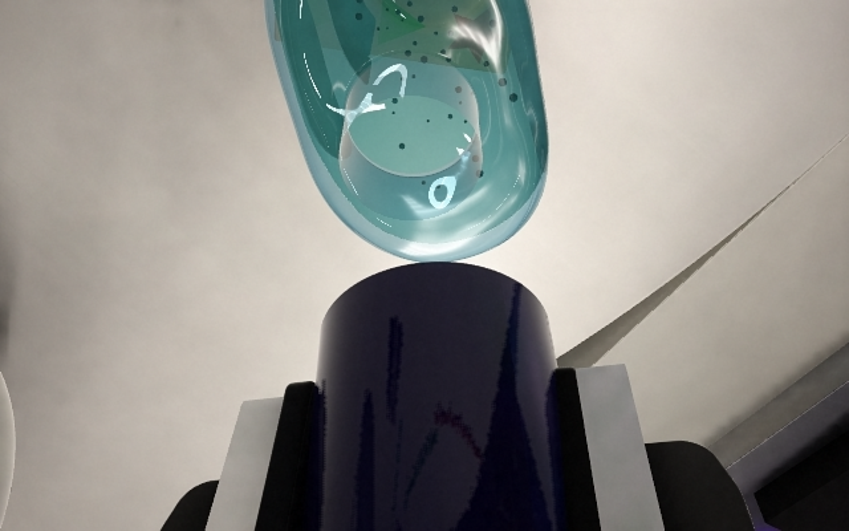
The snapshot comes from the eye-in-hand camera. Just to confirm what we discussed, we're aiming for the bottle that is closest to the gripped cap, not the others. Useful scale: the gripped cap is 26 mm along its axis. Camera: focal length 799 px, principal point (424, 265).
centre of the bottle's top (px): (408, 117)
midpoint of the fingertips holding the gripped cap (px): (452, 447)
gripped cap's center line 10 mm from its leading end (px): (439, 426)
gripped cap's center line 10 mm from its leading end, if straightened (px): (437, 415)
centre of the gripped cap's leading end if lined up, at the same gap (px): (406, 248)
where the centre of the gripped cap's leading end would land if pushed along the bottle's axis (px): (431, 197)
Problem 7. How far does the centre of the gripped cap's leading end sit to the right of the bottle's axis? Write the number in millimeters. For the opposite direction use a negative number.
+3
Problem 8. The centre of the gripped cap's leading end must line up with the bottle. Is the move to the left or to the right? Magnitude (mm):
3 mm left
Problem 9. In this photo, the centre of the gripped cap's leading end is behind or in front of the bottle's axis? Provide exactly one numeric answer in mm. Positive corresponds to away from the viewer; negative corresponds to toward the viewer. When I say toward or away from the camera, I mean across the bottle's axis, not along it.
+11
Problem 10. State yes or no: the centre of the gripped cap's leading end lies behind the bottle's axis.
yes
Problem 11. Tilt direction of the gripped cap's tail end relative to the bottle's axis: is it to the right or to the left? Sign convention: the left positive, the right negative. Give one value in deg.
-1
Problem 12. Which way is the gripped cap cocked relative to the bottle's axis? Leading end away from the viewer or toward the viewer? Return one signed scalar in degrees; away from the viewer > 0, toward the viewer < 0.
-9
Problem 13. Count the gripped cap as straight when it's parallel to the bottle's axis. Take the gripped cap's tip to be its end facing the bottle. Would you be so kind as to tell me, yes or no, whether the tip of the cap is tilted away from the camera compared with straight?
No
